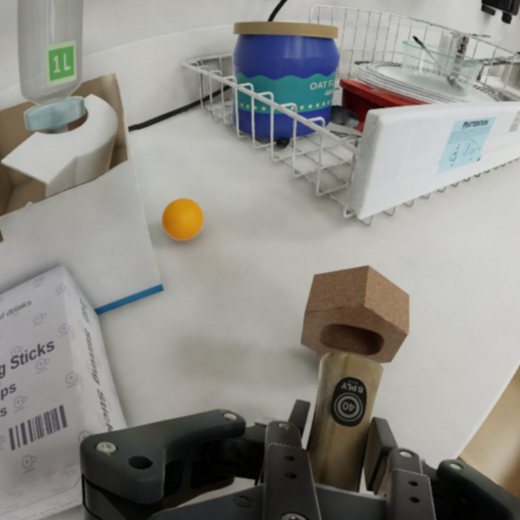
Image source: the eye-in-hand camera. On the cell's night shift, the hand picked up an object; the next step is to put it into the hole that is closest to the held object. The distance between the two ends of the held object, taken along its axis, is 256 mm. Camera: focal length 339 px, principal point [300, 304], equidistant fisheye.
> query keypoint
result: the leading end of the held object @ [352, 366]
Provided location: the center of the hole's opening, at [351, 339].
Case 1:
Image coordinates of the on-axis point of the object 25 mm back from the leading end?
[343, 406]
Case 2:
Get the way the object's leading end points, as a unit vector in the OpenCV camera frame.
[0.25, -0.67, 0.69]
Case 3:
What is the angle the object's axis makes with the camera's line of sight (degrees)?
54
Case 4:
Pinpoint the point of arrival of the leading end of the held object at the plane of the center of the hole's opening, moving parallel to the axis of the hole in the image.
[355, 345]
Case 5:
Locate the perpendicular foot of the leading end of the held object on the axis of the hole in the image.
[348, 361]
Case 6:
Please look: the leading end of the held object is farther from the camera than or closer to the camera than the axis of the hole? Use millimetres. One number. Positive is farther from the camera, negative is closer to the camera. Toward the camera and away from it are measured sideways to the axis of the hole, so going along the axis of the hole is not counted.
4.8
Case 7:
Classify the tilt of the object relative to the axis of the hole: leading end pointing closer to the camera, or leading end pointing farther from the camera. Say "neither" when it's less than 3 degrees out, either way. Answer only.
Farther
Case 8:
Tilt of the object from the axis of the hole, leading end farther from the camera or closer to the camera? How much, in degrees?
8 degrees farther
